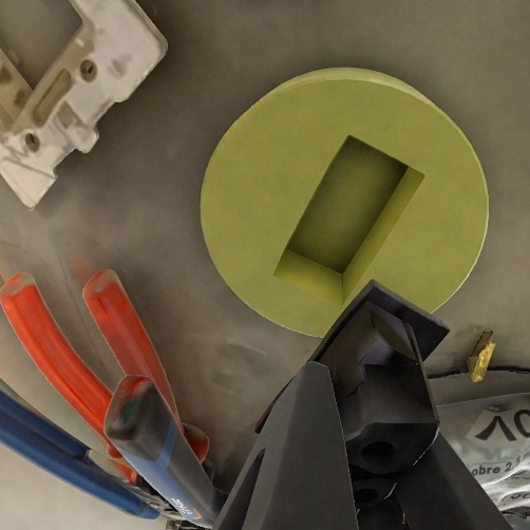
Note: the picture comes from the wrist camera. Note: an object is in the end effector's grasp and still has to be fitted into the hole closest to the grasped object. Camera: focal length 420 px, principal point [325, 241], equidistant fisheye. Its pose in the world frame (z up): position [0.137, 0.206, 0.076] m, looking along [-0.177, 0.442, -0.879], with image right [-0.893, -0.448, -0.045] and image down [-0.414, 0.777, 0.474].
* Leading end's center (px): [346, 379]
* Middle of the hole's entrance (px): [344, 228]
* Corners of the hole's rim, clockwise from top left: [346, 133], [426, 175], [342, 305], [271, 274]
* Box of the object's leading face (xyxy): [253, 276, 449, 453]
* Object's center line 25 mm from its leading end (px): [362, 482]
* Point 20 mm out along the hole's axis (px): [343, 271]
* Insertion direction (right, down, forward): [0.05, -0.47, 0.88]
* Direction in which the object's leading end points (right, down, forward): [-0.06, -0.35, 0.93]
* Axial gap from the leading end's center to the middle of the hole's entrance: 3.77 cm
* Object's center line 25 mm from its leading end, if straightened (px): [344, 494]
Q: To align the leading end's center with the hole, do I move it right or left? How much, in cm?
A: Left, 0.07 cm
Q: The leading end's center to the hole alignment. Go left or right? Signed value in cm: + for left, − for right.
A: 0.07
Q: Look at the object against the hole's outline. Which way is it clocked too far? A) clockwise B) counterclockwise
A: A
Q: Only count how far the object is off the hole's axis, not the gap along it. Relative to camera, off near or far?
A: Far
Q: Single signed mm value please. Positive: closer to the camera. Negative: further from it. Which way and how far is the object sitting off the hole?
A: -13.5
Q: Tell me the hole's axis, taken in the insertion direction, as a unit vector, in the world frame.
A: [0.00, 0.00, -1.00]
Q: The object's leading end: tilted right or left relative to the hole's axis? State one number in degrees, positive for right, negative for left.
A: -6
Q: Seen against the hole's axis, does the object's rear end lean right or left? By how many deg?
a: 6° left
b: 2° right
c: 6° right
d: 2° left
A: c
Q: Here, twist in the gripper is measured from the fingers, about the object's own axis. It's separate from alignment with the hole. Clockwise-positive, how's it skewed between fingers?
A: +7°
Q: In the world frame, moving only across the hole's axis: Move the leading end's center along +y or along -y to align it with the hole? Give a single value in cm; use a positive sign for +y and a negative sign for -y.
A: -1.16
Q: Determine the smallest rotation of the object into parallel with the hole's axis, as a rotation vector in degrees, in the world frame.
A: [-10, 2, 0]
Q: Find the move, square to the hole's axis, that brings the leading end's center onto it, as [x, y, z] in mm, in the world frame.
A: [6.9, -11.6, 0.0]
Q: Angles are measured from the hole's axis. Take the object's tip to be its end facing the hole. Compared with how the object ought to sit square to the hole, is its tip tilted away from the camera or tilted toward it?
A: Away from the camera
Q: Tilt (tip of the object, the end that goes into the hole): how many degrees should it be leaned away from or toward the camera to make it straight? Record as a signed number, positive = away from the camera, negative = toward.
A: -8°
